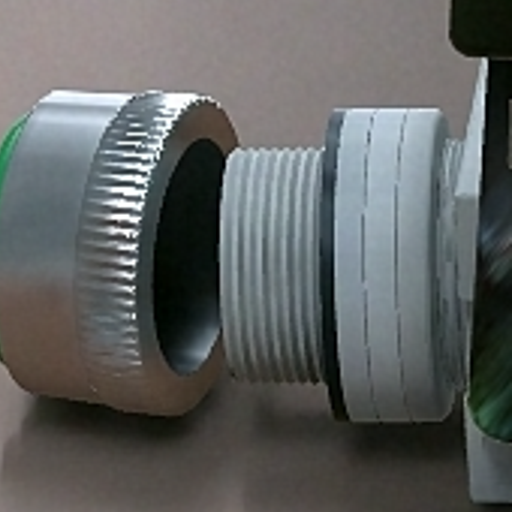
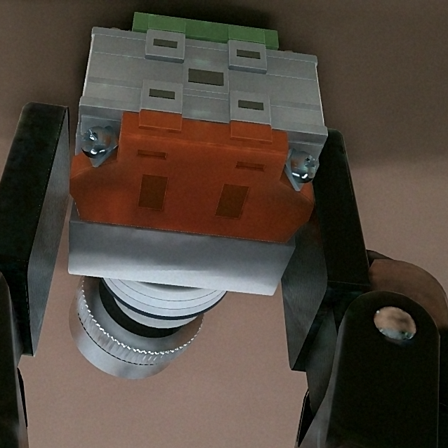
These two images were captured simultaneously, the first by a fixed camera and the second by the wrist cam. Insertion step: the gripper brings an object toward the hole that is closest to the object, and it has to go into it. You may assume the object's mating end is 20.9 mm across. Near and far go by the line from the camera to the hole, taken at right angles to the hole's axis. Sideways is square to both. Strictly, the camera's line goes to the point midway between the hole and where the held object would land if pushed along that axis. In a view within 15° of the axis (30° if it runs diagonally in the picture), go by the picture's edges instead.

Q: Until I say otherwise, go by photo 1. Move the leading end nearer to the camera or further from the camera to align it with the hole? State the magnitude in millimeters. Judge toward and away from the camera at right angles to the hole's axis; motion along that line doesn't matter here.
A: further, 1.7 mm

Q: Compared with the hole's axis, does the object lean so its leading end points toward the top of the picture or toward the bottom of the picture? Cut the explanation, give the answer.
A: down

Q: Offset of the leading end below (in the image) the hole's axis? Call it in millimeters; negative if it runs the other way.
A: 0.5

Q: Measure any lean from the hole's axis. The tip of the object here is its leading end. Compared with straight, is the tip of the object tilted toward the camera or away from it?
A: The tip is tilted 12° toward the camera.

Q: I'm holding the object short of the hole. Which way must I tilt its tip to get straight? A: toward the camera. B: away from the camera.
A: B

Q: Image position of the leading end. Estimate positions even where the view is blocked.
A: [233, 266]

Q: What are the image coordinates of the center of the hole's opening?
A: [194, 256]

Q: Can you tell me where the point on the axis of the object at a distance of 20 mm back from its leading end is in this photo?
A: [460, 264]

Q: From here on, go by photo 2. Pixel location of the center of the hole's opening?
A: [145, 294]

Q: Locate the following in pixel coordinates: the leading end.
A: [160, 287]

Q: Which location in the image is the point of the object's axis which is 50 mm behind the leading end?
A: [200, 103]

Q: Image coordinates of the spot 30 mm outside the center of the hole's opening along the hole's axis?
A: [200, 210]

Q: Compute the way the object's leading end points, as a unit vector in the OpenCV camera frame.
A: [-0.11, 0.57, 0.81]

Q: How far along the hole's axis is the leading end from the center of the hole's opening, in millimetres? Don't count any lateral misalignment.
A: 4.4 mm

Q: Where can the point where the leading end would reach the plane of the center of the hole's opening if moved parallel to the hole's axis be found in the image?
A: [153, 297]

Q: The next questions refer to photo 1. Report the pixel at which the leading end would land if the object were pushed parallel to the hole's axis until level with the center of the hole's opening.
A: [187, 261]
